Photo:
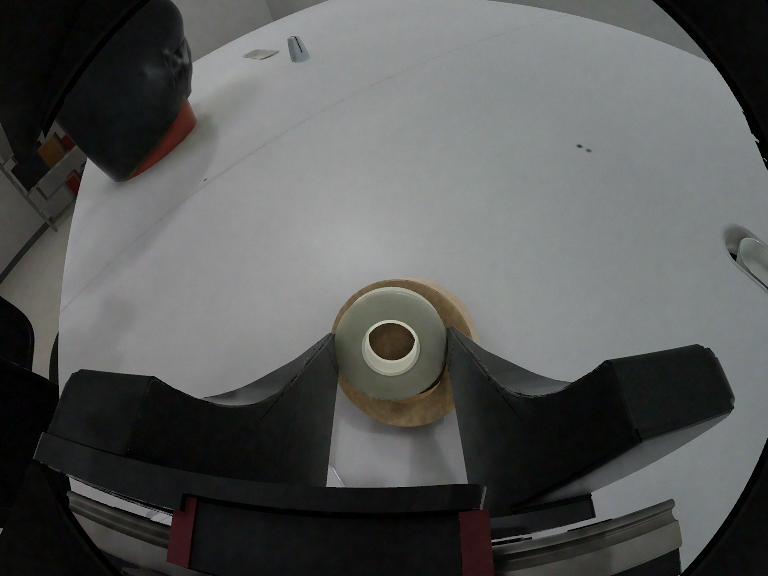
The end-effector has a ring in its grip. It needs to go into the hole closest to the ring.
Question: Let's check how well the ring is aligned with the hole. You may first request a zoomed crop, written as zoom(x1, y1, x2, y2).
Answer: zoom(220, 180, 510, 470)
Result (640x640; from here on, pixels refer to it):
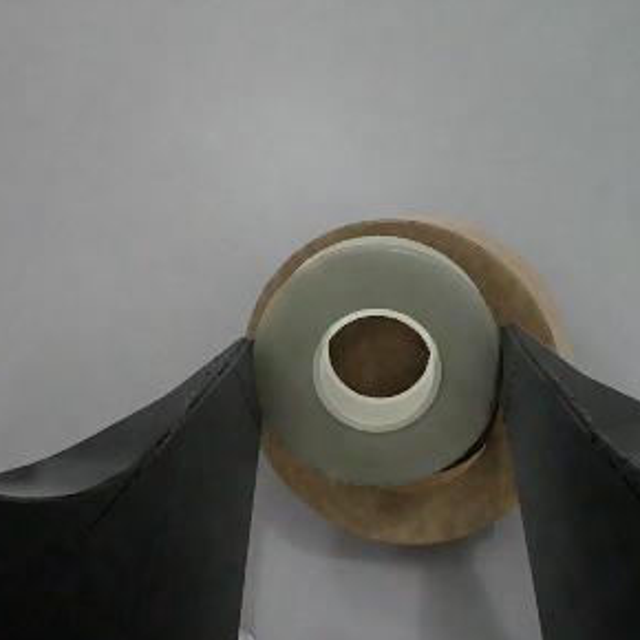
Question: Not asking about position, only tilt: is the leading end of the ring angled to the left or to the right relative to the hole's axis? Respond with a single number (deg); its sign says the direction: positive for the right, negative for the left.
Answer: -17
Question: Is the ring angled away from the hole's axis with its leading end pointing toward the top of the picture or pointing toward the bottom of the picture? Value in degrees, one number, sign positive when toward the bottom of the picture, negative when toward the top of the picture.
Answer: -2
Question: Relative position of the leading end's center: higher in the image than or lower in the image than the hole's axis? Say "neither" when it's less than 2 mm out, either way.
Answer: Higher
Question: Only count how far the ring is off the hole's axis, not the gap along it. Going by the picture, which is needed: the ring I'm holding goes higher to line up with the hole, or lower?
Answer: lower
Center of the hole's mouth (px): x=391, y=390
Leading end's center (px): x=379, y=349
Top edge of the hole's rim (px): x=391, y=282
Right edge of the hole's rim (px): x=498, y=399
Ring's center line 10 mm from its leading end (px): x=378, y=361
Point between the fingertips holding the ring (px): x=374, y=324
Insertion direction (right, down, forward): [0.35, -0.06, 0.94]
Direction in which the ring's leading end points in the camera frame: [0.05, -0.10, 0.99]
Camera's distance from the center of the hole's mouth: 17.8 cm
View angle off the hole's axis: 23°
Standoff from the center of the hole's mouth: 12.0 mm
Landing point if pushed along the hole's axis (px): x=396, y=338
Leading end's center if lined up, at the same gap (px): x=373, y=404
